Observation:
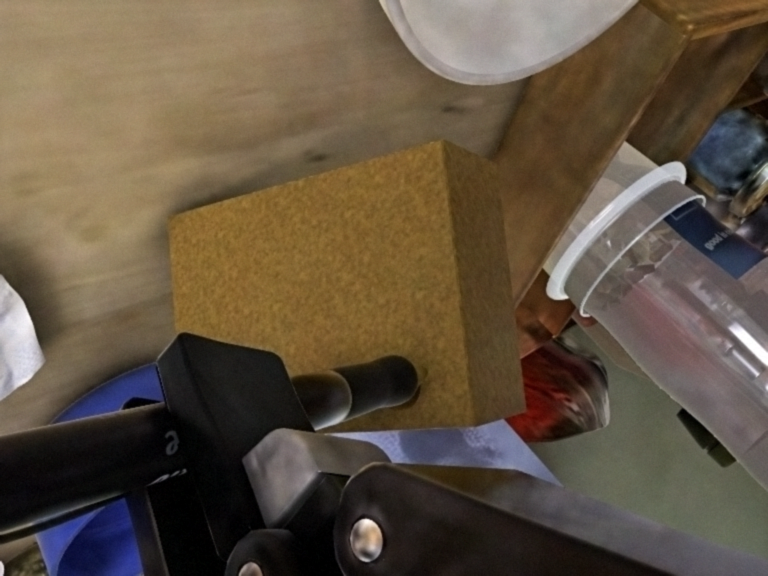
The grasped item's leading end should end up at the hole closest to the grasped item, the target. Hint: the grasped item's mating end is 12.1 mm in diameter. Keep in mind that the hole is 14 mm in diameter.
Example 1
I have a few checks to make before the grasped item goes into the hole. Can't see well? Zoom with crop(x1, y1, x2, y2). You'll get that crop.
crop(310, 250, 510, 450)
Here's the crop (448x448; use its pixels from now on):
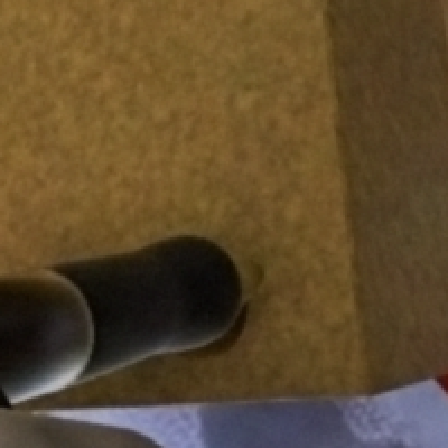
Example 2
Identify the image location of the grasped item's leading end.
x=253, y=273
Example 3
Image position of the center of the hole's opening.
x=197, y=302
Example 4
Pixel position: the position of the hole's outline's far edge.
x=148, y=309
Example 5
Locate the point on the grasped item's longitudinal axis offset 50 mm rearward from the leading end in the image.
x=17, y=335
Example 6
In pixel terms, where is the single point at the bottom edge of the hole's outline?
x=205, y=360
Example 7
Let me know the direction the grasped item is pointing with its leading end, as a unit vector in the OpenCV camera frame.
[0.47, -0.01, 0.88]
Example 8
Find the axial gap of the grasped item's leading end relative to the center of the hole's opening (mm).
2.1 mm
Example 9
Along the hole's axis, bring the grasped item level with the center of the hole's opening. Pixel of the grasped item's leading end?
x=262, y=272
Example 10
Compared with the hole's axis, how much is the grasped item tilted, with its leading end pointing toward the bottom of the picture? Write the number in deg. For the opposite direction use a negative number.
-3.3
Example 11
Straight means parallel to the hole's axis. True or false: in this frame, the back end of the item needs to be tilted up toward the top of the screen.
True
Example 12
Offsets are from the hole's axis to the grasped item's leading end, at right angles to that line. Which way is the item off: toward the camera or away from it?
Toward the camera, 9.6 mm.
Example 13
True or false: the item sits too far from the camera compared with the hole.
False
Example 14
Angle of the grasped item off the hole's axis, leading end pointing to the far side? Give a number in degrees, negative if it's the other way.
+3.2
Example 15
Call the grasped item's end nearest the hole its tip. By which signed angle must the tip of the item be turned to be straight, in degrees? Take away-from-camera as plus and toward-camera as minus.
-3.2°
